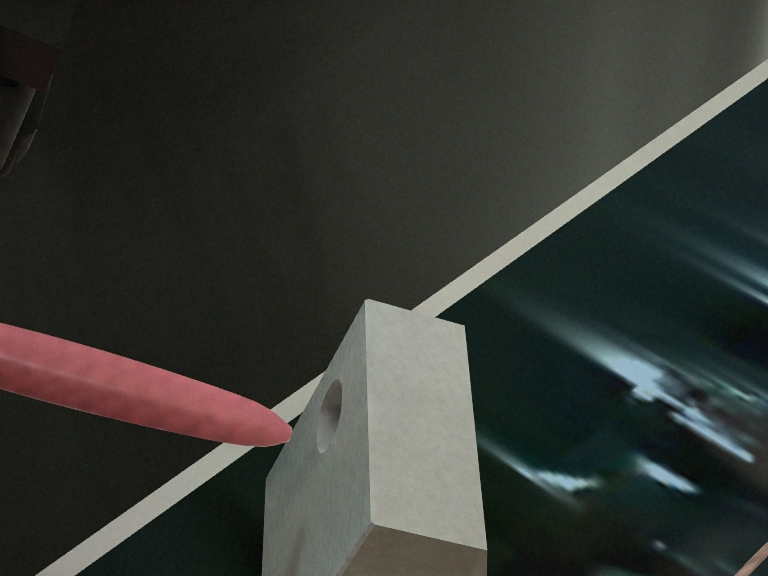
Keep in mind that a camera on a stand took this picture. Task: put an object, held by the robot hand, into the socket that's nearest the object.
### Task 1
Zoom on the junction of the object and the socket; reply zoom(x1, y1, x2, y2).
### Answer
zoom(120, 300, 360, 540)
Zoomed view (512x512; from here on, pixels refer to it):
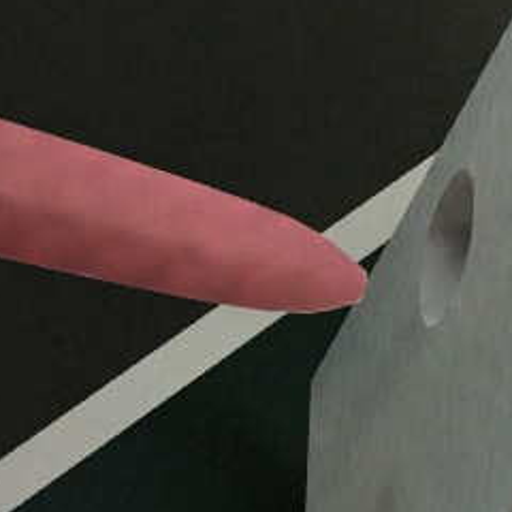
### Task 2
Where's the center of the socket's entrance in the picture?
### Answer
x=446, y=247
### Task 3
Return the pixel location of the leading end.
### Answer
x=362, y=286
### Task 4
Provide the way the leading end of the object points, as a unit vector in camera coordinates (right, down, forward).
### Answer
[0.92, 0.28, 0.29]
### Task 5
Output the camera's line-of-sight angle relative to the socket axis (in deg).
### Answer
74°
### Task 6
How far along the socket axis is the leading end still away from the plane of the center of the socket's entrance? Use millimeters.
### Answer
7.4 mm
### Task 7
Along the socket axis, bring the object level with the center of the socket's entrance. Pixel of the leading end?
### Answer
x=441, y=306
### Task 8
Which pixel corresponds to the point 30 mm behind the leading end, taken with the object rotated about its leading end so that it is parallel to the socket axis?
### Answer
x=25, y=204
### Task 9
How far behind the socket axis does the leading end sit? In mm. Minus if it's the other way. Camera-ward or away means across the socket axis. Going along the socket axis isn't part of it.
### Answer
-3.2
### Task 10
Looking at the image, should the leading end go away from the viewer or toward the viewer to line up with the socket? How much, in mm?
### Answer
Away, 3.2 mm
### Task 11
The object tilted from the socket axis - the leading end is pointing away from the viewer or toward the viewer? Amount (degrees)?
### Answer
0°
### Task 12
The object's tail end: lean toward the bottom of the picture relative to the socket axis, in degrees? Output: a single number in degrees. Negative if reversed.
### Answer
-1
